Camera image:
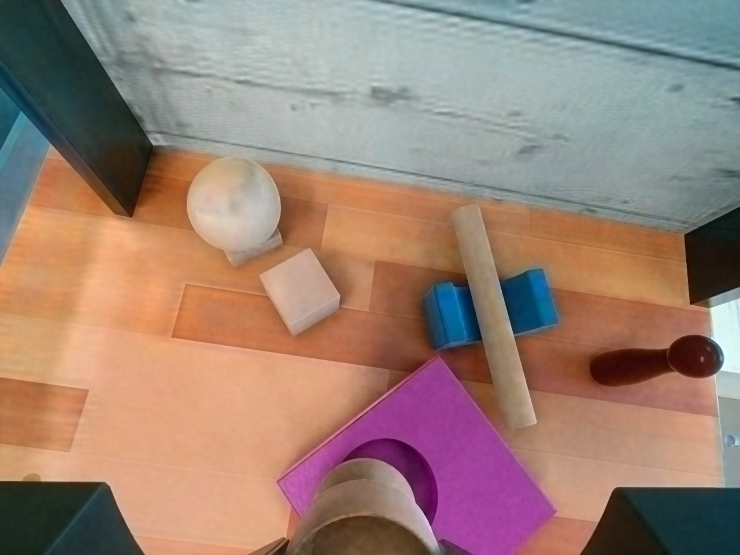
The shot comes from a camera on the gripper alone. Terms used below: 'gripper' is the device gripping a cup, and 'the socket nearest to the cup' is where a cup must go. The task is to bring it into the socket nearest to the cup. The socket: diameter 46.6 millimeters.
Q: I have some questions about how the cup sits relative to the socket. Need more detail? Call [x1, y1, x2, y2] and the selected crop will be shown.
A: [240, 305, 490, 555]
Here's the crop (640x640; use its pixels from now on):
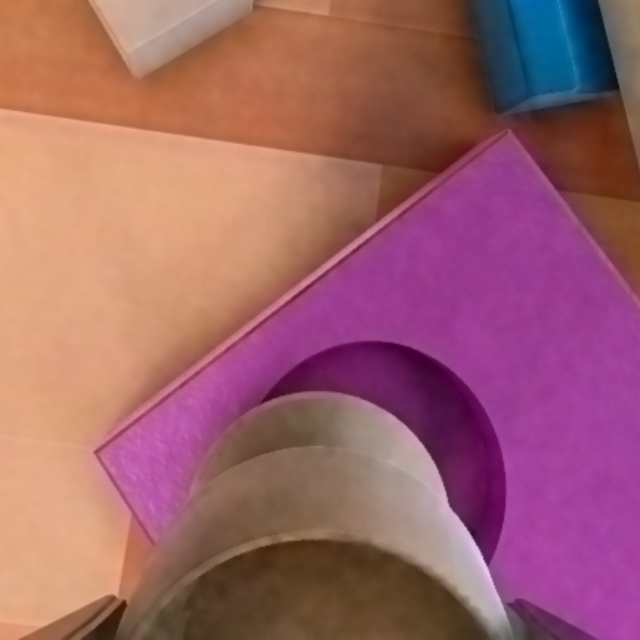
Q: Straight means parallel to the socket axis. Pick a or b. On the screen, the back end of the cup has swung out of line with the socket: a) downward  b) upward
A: a
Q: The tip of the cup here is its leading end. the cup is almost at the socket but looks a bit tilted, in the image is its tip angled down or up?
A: its tip is angled up.
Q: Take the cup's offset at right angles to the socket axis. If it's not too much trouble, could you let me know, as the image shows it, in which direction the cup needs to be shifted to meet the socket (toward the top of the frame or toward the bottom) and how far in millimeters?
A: Toward the top of the frame, 3 mm
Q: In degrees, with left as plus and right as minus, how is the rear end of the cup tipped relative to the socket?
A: +5°
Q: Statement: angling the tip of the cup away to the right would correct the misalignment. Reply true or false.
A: false
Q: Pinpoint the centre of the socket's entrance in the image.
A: [371, 486]
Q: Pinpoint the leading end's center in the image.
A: [317, 523]
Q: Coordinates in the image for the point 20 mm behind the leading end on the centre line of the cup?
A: [316, 586]
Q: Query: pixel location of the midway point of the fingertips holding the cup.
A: [309, 627]
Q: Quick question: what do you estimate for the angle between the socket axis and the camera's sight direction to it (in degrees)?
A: 12
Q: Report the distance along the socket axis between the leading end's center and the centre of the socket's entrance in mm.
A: Unclear from nearly end-on: about 6 to 29 mm. A side view would help.
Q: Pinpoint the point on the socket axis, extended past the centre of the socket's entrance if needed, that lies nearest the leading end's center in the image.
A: [382, 502]
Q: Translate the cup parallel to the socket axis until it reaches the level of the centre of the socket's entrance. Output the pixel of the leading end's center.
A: [310, 505]
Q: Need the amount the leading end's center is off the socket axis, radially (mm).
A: 11
